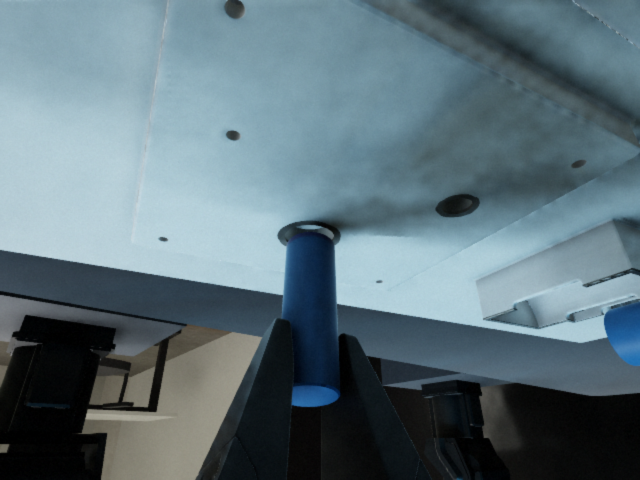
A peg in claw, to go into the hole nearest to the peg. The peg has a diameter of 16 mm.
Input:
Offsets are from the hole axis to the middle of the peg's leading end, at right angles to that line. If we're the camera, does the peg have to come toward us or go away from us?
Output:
away from us

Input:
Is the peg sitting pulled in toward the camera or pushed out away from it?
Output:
Pulled in toward the camera, 2.8 mm.

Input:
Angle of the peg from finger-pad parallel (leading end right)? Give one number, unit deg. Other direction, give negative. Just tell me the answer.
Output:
0.3

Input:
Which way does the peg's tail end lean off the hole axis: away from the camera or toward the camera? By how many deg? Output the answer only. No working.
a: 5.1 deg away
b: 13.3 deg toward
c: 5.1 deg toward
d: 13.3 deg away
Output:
b
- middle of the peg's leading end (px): [310, 246]
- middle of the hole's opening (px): [309, 237]
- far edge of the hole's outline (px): [309, 248]
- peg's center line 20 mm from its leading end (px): [309, 297]
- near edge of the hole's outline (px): [309, 224]
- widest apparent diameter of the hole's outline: 49 px
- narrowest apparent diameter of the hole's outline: 23 px
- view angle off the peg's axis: 49.8 deg
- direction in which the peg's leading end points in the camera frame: [0.00, -0.75, 0.66]
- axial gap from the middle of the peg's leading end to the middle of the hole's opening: 5.1 mm
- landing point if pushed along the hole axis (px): [310, 233]
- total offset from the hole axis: 2.8 mm
